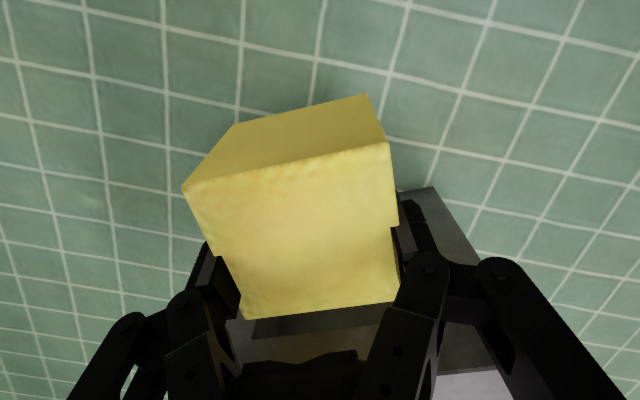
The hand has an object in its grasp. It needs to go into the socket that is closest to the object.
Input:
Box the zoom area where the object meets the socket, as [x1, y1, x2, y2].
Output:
[140, 30, 510, 400]
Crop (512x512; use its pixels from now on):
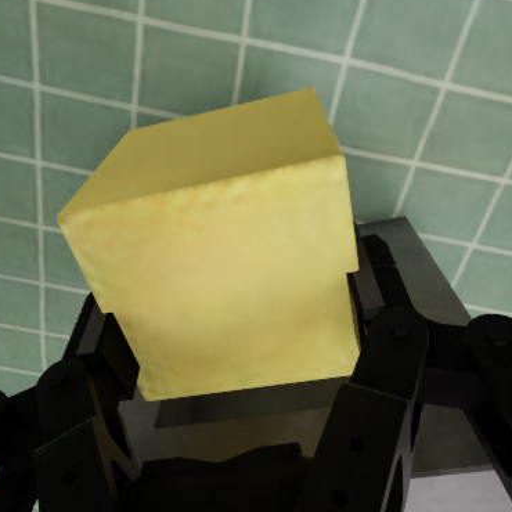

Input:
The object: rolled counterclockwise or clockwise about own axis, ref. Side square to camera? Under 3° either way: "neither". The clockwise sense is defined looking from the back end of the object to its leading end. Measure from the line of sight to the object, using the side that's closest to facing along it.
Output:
clockwise

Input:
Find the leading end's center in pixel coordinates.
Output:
(256, 316)

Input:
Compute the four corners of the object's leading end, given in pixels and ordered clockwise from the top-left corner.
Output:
(179, 277), (339, 251), (373, 374), (145, 403)

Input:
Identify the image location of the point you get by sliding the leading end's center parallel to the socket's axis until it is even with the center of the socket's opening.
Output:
(263, 343)

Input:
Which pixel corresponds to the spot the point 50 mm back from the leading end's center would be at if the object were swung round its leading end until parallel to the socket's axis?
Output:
(223, 194)

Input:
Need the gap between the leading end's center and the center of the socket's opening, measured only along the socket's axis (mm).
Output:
13.6 mm

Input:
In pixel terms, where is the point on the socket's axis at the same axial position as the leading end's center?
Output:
(255, 315)

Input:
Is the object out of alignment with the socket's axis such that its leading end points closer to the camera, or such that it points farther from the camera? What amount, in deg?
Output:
farther, 3°

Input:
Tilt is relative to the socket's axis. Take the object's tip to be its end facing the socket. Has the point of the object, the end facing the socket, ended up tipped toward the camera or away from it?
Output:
Away from it

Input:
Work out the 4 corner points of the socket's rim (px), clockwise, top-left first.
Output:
(187, 304), (343, 278), (377, 401), (153, 429)

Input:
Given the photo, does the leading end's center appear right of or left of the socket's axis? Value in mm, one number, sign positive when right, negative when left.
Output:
+0.2

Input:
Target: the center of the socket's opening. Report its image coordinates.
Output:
(262, 342)

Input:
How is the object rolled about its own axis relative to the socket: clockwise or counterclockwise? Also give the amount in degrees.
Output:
0°
